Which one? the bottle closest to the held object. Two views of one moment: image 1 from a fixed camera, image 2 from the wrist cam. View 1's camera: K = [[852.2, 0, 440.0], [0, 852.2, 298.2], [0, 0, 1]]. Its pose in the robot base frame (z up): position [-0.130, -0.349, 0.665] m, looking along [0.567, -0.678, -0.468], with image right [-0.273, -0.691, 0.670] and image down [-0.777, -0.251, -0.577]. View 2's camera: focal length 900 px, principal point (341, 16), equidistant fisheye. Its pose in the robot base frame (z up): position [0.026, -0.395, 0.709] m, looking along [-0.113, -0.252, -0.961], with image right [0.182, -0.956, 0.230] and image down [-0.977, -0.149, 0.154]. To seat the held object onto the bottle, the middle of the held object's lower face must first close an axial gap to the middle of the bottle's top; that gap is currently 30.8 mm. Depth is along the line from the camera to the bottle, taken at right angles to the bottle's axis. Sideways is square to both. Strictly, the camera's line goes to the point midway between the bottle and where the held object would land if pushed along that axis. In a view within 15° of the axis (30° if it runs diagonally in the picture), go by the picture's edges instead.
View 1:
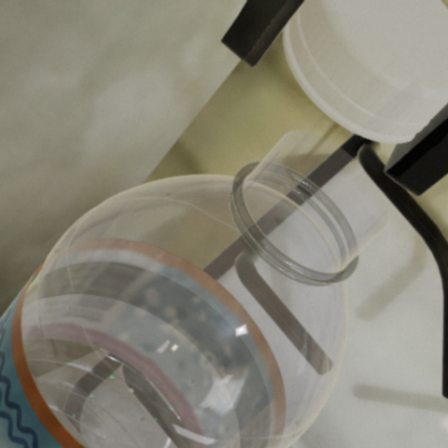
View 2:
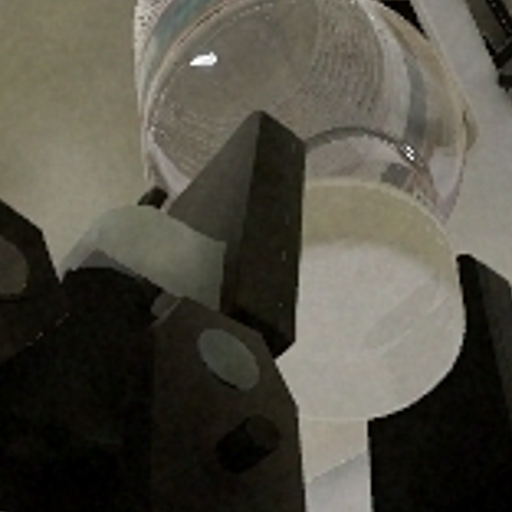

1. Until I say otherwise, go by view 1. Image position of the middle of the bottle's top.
(300, 218)
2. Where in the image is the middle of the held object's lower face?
(361, 71)
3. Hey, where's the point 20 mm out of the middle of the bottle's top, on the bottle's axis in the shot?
(367, 148)
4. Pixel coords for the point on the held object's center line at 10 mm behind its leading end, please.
(393, 31)
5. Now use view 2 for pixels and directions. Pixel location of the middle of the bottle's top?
(349, 215)
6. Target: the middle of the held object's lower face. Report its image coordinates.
(338, 276)
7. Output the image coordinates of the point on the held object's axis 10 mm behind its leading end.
(339, 326)
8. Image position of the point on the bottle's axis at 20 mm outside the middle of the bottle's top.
(384, 267)
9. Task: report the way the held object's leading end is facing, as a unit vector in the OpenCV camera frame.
[-0.01, -0.32, 0.95]
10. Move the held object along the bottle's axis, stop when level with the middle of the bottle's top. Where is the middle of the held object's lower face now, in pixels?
(292, 191)
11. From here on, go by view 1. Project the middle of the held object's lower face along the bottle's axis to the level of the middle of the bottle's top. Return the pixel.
(255, 190)
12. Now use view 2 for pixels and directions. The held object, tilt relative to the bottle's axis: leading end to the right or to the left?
Right
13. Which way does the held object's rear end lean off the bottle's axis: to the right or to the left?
Left
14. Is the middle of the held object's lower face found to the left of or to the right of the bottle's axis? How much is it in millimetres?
Left, 5.7 mm
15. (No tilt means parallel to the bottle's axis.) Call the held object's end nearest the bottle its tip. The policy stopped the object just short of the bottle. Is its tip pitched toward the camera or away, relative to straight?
Its tip is pitched toward the camera.
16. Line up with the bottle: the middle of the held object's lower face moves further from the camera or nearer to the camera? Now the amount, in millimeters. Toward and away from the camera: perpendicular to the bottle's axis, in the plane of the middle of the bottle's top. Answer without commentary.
Further, 8.3 mm
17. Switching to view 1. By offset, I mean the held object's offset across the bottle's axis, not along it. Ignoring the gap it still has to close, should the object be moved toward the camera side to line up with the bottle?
No
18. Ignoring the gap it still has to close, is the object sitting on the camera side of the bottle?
Yes
